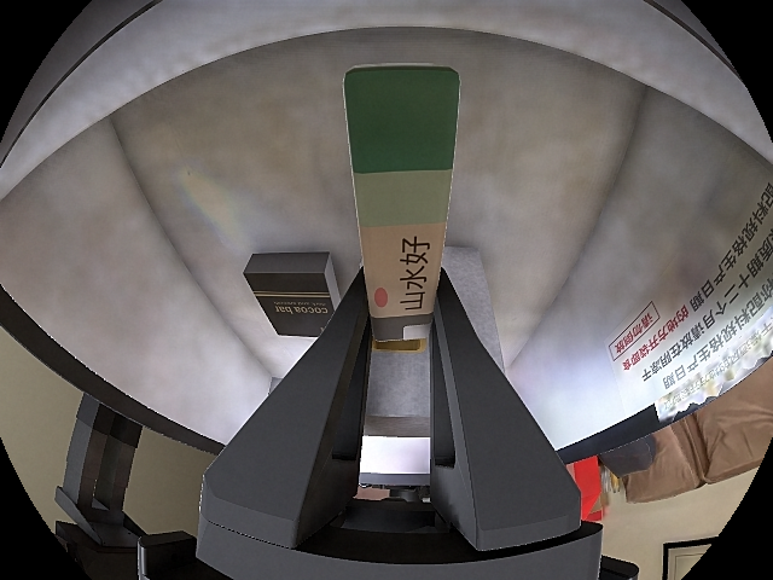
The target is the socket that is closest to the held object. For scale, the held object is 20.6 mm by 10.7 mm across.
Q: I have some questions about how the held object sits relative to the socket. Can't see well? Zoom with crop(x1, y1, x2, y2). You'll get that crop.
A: crop(270, 80, 560, 370)
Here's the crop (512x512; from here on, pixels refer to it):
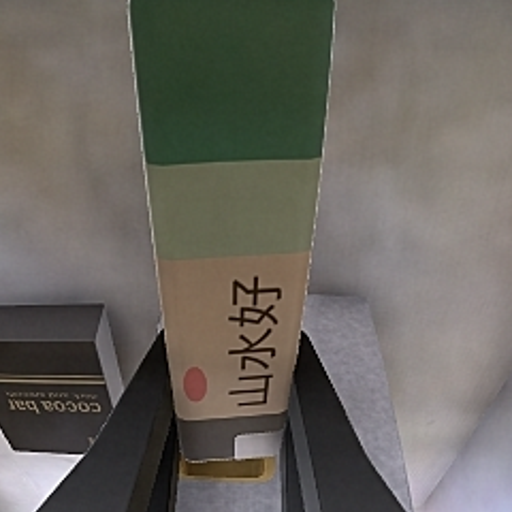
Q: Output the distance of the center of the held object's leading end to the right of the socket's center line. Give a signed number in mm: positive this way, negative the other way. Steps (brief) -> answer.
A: Leading end at (230, 443), socket at (222, 456)
Gap along the axis ≈ 17.0 mm
Pushed straight in, it lands at (229, 481)
Its miss has a component of 7.4 px right
Scale that way ≈ 4.23 px/mm
Offset = 7.4 / 4.23 = 1.7 mm
Final answer: +1.7
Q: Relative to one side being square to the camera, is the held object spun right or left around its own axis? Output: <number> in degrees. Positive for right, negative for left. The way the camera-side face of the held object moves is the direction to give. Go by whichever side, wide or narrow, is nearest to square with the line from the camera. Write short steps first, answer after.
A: Across its leading end, its midline runs from (183, 447) to (278, 439)
Square to the camera, that would run from (183, 442) to (278, 443)
So it's rolled about 7° right
Final answer: +7
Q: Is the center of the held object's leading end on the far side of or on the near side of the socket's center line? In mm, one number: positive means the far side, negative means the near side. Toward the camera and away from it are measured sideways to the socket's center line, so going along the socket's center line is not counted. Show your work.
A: Leading end at (230, 443), socket at (222, 456)
Gap along the axis ≈ 17.0 mm
Pushed straight in, it lands at (229, 481)
Its miss has a component of 24.8 px to the near side
Scale that way ≈ 3.68 px/mm
Offset = 24.8 / 3.68 = 6.7 mm
Final answer: -6.7
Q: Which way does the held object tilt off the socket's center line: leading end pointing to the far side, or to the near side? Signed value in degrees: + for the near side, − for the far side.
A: 0
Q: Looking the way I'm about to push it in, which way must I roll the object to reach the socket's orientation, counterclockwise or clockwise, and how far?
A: Clockwise, 7°.
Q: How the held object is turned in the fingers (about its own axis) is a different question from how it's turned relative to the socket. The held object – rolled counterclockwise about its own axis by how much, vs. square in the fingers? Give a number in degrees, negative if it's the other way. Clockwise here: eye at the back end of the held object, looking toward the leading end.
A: +8
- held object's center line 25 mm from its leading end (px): (232, 362)
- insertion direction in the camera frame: [0.03, 0.64, 0.76]
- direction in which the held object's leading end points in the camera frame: [0.03, 0.65, 0.76]
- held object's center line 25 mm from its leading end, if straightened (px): (232, 362)
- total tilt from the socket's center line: 0°
